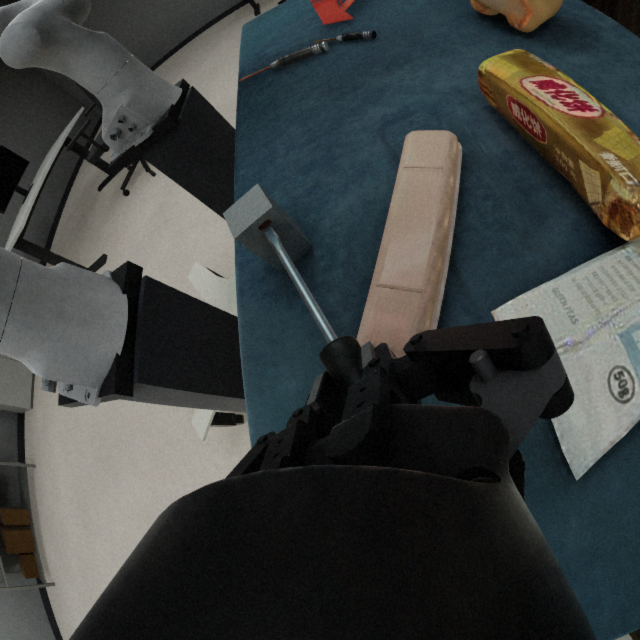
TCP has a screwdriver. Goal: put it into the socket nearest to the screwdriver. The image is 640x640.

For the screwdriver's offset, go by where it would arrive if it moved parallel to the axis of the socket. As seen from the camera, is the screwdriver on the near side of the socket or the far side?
far

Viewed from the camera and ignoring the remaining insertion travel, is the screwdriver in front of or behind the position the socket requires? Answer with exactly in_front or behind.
behind

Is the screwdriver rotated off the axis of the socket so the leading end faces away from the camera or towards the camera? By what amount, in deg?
away, 0.6°
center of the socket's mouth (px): [265, 224]
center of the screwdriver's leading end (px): [267, 229]
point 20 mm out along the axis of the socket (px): [275, 242]
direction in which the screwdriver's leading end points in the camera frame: [-0.45, -0.76, 0.47]
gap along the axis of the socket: 0.0028 m
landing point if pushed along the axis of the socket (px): [266, 226]
